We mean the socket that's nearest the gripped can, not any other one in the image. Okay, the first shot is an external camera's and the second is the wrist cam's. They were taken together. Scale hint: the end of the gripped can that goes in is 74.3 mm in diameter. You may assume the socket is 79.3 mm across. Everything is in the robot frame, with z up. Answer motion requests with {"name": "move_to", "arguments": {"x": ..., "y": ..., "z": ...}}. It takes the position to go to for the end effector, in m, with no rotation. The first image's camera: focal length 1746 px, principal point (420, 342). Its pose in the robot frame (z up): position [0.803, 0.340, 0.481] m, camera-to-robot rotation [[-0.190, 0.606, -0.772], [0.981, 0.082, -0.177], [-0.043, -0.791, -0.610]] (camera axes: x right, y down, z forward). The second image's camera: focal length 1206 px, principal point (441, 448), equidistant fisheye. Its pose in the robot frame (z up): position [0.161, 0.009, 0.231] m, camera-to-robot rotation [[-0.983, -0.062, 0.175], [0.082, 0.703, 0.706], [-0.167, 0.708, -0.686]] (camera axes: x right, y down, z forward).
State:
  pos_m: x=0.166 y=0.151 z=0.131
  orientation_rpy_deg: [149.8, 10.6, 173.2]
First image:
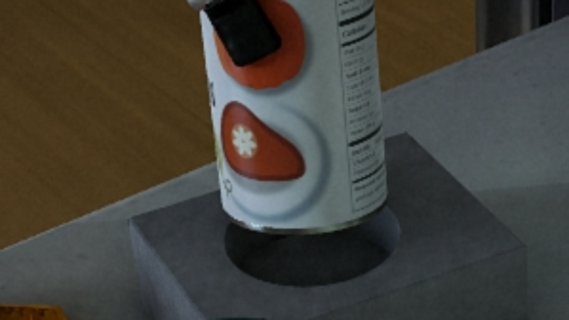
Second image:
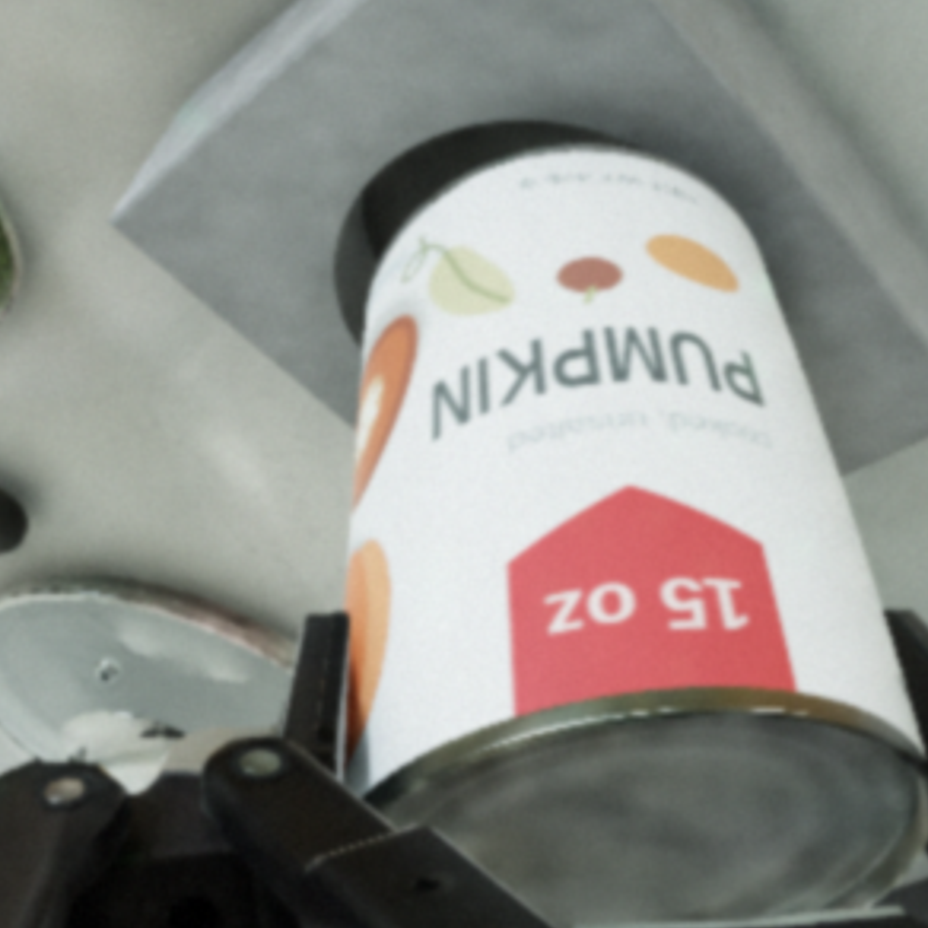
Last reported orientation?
[149.8, 10.6, 173.2]

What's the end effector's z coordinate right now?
0.131

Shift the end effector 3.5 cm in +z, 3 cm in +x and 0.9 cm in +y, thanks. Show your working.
Now at x=0.166 y=0.151 z=0.131
Move by x=0.030 y=0.009 z=0.035
x: 0.166 + 0.030 = 0.196
y: 0.151 + 0.009 = 0.160
z: 0.131 + 0.035 = 0.166
=> {"name": "move_to", "arguments": {"x": 0.196, "y": 0.160, "z": 0.166}}
